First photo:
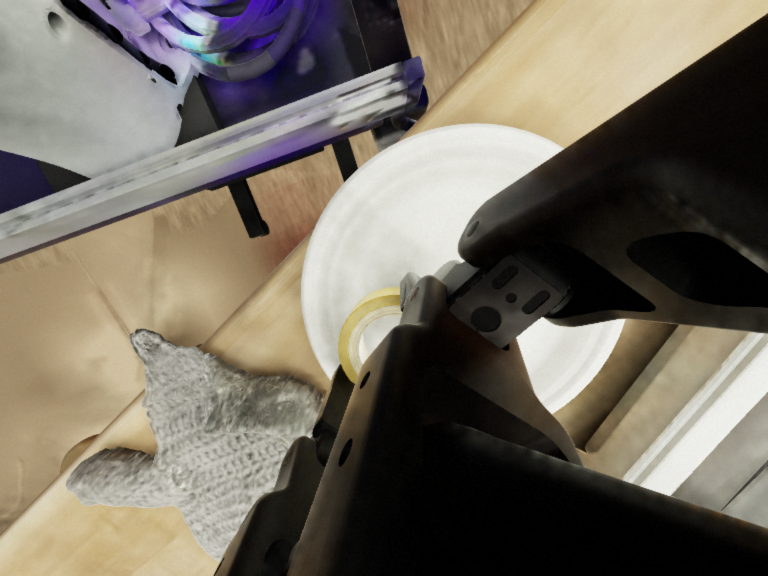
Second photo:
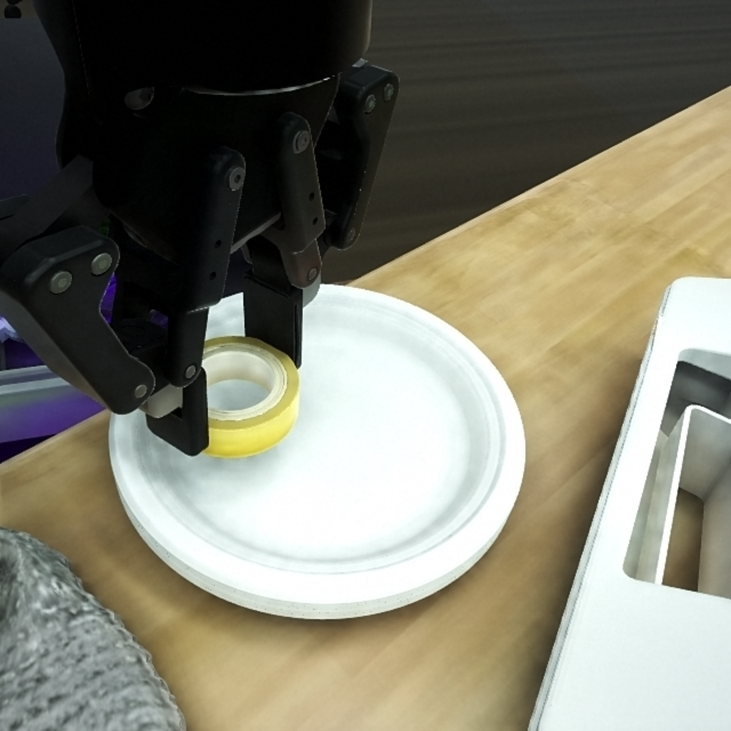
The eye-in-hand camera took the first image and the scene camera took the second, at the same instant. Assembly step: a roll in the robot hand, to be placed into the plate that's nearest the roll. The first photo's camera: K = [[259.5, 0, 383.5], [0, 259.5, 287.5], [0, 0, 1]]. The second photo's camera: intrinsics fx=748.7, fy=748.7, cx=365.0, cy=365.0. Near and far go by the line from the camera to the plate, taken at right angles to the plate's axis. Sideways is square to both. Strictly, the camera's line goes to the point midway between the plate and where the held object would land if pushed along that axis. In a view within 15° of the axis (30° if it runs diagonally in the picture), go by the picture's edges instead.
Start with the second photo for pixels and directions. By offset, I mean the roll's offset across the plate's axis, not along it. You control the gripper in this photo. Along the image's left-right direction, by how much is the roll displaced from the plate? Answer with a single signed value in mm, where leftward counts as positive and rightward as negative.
+32.2 mm
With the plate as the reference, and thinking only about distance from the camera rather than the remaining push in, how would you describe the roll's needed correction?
Further from the camera
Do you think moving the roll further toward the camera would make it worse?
Yes
